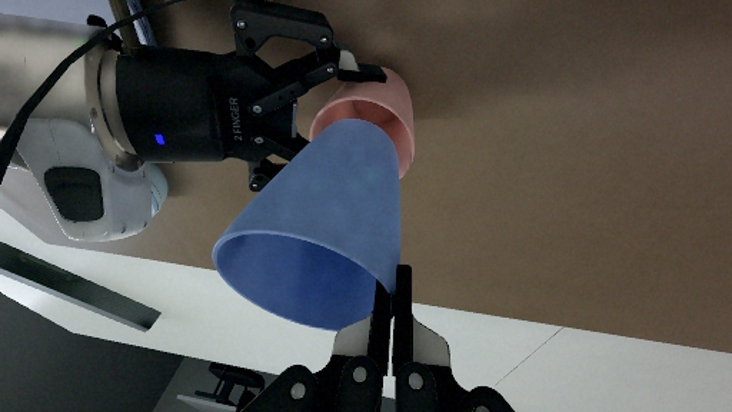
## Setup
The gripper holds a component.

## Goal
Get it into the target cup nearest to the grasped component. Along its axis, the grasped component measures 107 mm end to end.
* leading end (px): [358, 154]
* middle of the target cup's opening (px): [360, 149]
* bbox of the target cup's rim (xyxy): [312, 99, 410, 187]
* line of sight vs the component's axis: 37 deg
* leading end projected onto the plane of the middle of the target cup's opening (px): [361, 143]
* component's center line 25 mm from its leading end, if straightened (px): [350, 175]
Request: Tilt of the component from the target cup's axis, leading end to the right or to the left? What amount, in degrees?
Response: right, 2 deg
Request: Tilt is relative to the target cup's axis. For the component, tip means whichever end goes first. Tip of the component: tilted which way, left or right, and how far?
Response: 2° to the right
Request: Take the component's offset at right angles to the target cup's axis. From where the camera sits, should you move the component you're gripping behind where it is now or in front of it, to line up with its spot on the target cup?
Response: Behind
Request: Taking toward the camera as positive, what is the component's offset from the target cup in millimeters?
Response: 5 mm
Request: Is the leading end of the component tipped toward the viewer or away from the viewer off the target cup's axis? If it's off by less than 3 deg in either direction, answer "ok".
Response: ok
